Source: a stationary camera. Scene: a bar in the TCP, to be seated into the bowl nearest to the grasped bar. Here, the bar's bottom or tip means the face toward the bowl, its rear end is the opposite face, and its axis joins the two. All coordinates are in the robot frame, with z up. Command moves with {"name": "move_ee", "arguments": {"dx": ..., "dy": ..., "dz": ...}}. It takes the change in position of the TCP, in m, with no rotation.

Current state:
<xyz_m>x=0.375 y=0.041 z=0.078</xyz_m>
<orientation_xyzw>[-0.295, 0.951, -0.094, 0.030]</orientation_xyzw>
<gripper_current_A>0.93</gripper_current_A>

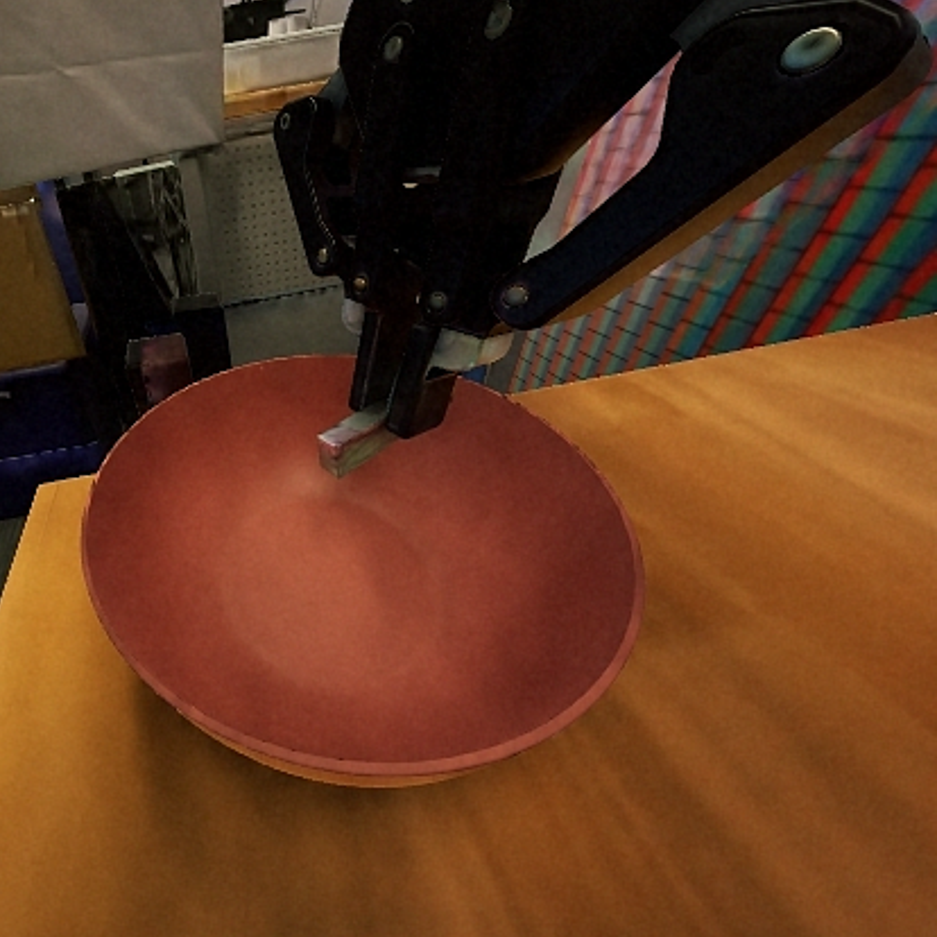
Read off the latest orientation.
[-0.295, 0.951, -0.094, 0.030]
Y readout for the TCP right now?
0.041
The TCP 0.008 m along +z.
{"name": "move_ee", "arguments": {"dx": 0.000, "dy": 0.000, "dz": 0.008}}
